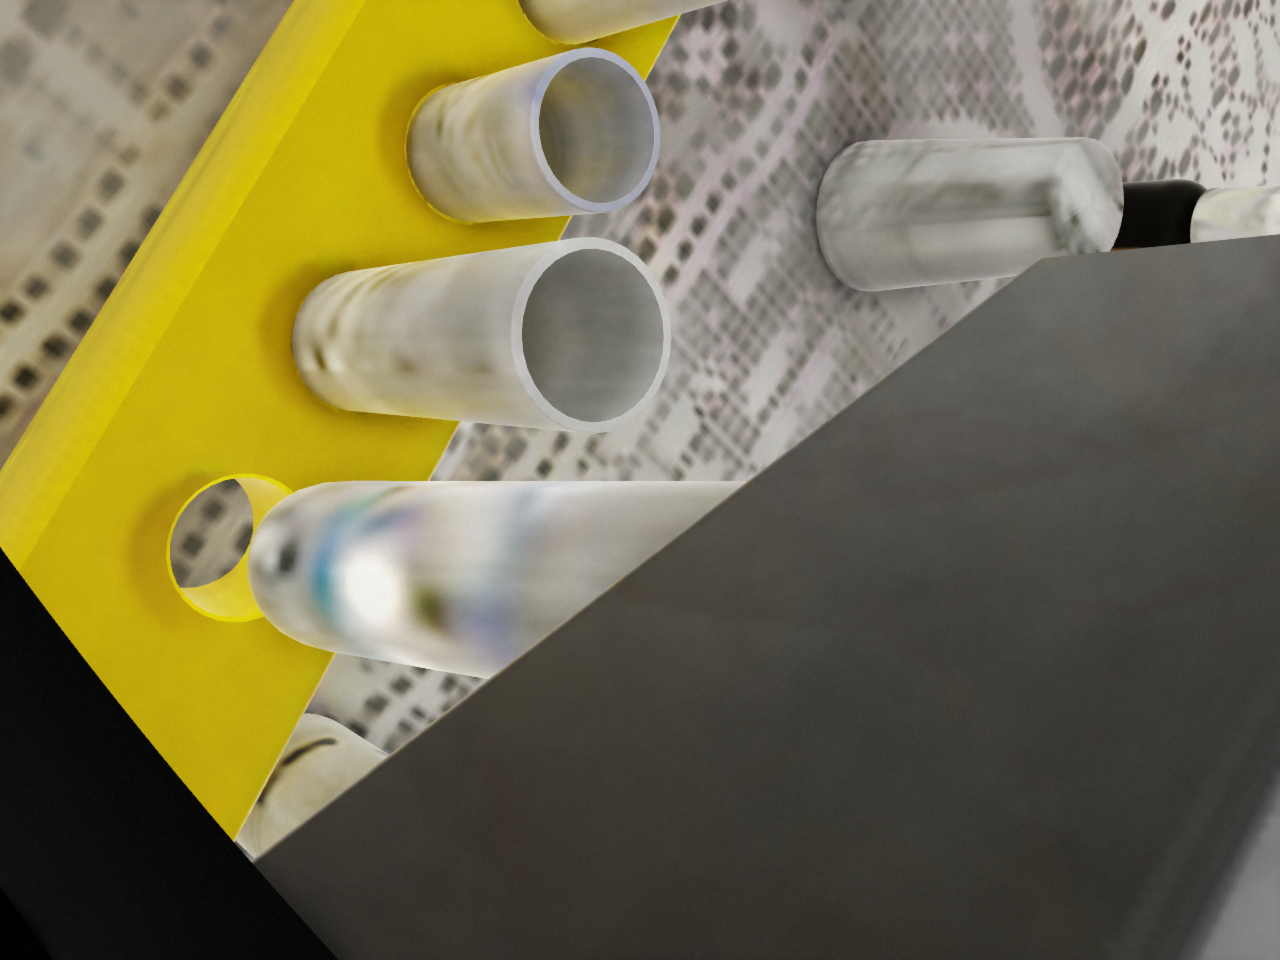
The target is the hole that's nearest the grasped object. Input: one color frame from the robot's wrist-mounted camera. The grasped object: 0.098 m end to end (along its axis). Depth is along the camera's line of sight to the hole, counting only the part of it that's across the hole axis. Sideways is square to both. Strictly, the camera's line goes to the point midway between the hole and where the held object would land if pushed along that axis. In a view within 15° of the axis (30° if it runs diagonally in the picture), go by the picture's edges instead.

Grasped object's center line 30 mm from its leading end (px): (512, 580)
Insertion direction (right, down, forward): [-0.61, -0.12, 0.78]
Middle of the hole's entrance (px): (243, 548)
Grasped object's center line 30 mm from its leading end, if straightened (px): (454, 627)
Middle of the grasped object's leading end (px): (300, 562)
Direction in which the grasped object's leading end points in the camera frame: [-0.75, -0.01, 0.66]

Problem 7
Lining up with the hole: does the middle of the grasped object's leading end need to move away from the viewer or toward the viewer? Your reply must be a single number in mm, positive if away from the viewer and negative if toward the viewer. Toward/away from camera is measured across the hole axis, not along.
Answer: +3.8

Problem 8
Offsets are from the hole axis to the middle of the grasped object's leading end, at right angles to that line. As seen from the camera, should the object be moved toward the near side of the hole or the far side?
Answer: far

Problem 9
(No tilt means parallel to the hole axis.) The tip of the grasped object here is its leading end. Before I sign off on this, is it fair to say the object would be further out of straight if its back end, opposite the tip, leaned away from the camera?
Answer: Yes

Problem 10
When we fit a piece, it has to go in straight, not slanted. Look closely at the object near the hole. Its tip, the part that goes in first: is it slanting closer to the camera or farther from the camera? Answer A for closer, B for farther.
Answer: A
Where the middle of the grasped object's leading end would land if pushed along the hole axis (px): (216, 527)

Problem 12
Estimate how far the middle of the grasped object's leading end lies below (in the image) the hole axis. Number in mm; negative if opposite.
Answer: -1.0

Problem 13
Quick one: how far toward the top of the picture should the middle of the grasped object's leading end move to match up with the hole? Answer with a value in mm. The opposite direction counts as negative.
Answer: -1.0
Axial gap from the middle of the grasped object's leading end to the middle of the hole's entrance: 23.1 mm
